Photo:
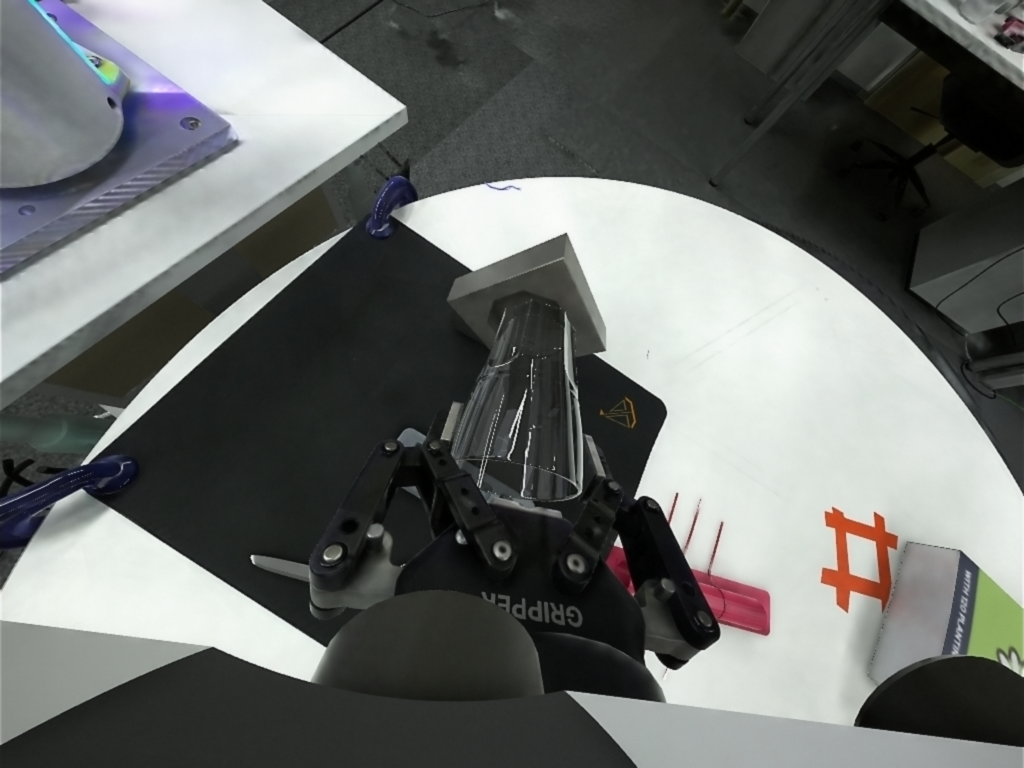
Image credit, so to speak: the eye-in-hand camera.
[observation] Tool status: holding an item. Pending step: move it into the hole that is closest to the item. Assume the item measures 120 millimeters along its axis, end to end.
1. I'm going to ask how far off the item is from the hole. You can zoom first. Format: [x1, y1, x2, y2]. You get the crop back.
[340, 230, 640, 530]
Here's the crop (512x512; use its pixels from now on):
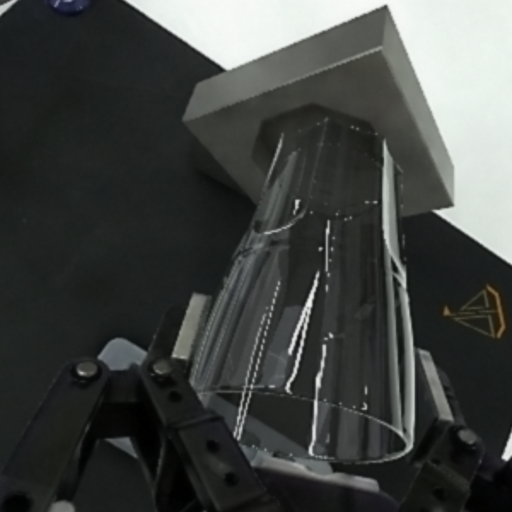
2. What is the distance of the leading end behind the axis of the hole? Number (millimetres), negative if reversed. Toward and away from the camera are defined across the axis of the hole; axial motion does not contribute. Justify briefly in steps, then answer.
Leading end at (335, 167), hole at (319, 159)
Gap along the axis ≈ 6.0 mm
Pushed straight in, it lands at (336, 158)
Its miss has a component of 4.6 px toward the viewer
Scale that way ≈ 1.51 px/mm
Offset = 4.6 / 1.51 = 3.0 mm
Answer: -3.0
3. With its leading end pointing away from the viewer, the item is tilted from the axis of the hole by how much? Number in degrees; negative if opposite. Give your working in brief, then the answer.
If it were straight, the item would be seen about 47° from end-on
It's seen about 47° from end-on
Its rear end leans 47 - 47 = 0°
Answer: 0
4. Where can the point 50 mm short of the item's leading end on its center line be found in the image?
(319, 258)
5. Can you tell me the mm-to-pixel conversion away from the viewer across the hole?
1.5
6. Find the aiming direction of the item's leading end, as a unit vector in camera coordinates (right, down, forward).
[0.17, -0.83, 0.53]
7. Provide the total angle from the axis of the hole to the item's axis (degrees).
0°
